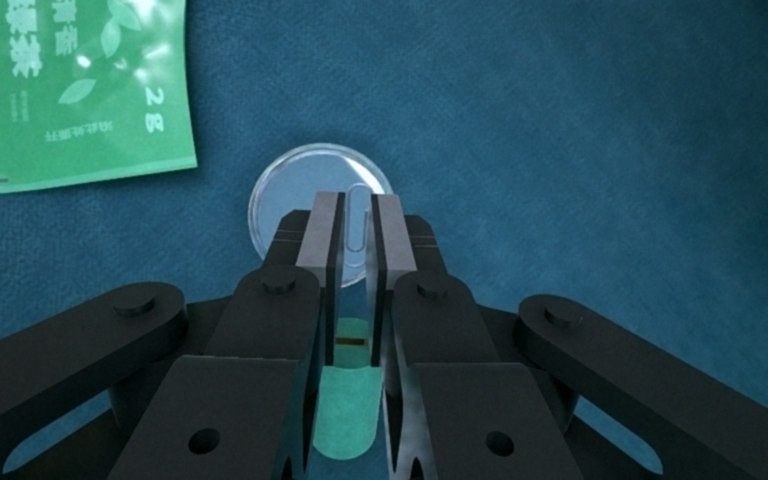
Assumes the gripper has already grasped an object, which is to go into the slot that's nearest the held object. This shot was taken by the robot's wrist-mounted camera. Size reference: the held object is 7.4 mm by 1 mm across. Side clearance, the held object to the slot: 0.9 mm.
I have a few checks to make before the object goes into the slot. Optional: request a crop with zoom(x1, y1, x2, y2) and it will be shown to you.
zoom(230, 150, 500, 420)
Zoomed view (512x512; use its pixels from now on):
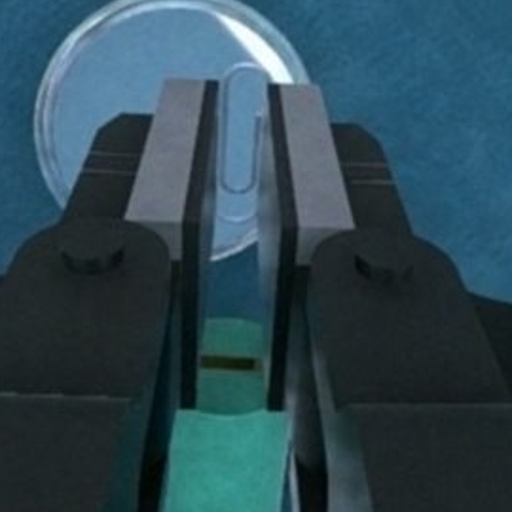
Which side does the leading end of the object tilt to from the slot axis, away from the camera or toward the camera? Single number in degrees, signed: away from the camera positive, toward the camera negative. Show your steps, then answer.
If it were straight, the object would be seen about 58° from end-on
It's seen about 45° from end-on
Its back end leans 58 - 45 = 13° toward the camera, so its leading end points away from the camera
Final answer: 13
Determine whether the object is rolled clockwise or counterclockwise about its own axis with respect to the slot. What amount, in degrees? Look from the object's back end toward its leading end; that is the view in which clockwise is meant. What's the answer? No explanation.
Counterclockwise, 4°
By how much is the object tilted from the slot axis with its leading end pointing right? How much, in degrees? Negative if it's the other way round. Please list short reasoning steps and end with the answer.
Leading end at [235, 222]
20 mm back along its center line: [241, 113]
If it were straight, that would be at [245, 96]
The difference has a component of 2.4 px left
At about 7.66 px/mm, that's 2.4 / 7.66 = 0.3 mm
Its back end leans asin(0.3 / 20) = 1° that way, so its leading end points right
Final answer: 1
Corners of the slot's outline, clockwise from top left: [198, 355], [255, 358], [254, 370], [197, 367]
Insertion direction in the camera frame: [-0.09, 0.87, 0.48]
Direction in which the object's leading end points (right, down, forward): [-0.08, 0.74, 0.66]
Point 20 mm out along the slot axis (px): [234, 259]
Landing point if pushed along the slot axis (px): [225, 360]
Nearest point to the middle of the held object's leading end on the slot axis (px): [236, 225]
